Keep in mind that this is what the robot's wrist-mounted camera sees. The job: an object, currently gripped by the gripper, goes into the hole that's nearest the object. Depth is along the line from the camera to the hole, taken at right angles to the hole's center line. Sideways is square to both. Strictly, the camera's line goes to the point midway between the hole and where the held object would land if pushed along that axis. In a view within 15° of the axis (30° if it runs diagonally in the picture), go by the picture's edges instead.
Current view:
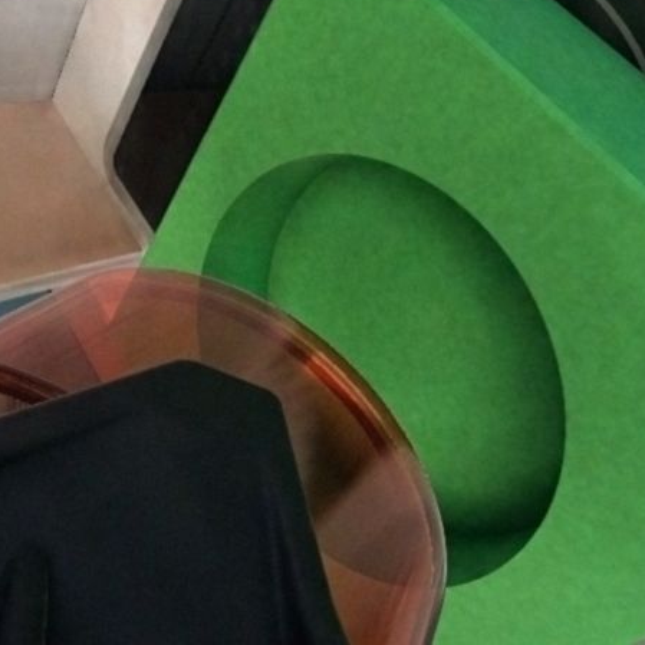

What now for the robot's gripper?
Tilt the object's rear end 16 deg up in the image and 11 deg away from the camera, pivoting on its leading end. Shift the object 7.4 mm up in the image and 5.0 mm toward the camera. Then guide it straight in.
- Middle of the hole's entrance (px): (340, 375)
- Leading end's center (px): (200, 489)
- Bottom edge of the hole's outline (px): (448, 587)
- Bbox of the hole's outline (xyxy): [197, 153, 565, 588]
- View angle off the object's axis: 49 deg
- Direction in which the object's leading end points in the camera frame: [0.53, -0.38, 0.76]
